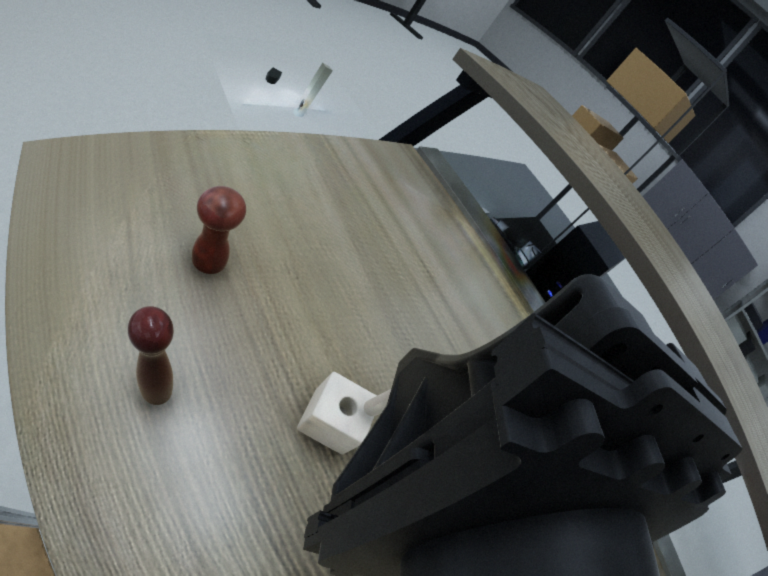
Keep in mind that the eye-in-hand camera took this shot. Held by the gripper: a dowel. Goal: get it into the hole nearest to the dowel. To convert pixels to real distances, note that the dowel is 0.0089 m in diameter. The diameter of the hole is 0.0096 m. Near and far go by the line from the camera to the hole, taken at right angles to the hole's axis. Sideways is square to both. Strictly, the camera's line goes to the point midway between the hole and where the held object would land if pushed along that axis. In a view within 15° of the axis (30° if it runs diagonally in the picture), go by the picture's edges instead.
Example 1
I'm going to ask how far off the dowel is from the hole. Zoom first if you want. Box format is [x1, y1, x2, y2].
[320, 360, 420, 460]
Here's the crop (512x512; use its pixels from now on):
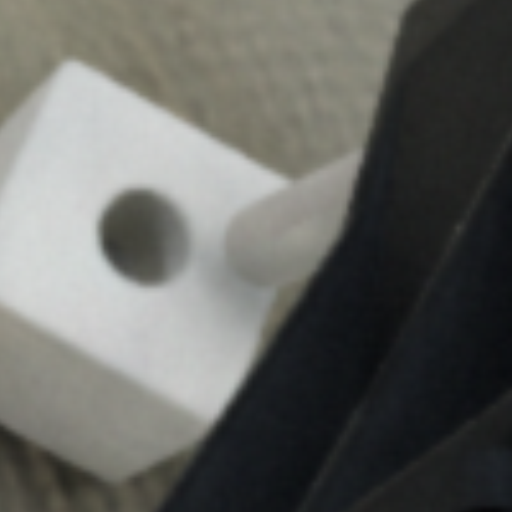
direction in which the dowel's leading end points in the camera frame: [-0.48, 0.45, 0.75]
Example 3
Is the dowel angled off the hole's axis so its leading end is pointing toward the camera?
no
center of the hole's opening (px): x=148, y=236
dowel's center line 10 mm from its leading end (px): x=309, y=225
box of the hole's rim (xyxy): [99, 188, 195, 284]
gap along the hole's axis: 3 mm
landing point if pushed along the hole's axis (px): x=249, y=255
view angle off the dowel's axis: 30°
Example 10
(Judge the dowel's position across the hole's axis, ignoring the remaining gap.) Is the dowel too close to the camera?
No.
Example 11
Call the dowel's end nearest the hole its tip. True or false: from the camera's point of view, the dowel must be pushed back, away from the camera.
False
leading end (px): x=262, y=246
